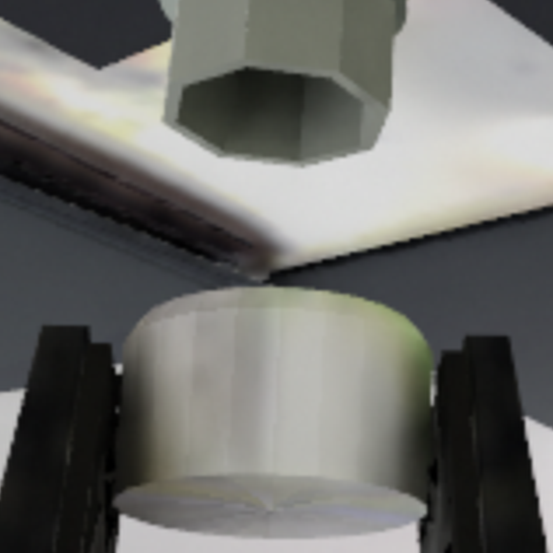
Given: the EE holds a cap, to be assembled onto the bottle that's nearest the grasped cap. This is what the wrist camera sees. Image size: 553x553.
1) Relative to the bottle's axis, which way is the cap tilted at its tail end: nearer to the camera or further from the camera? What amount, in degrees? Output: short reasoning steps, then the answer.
Leading end at x=280, y=334
10 mm back along its center line: x=275, y=439
If it were straight, that would be at x=273, y=438
The difference has a component of 0.5 px further from the camera
At about 2.92 px/mm, that's 0.5 / 2.92 = 0.2 mm
Its tail end leans asin(0.2 / 10) = 1° that way, so its leading end points nearer to the camera
Answer: 1° further
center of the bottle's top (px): x=276, y=116
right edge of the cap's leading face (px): x=427, y=340
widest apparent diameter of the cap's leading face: 297 px
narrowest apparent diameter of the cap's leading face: 93 px
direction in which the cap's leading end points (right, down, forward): [0.00, -0.90, 0.44]
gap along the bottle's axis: 22.2 mm
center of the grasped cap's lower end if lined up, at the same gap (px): x=258, y=327
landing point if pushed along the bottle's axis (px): x=296, y=124
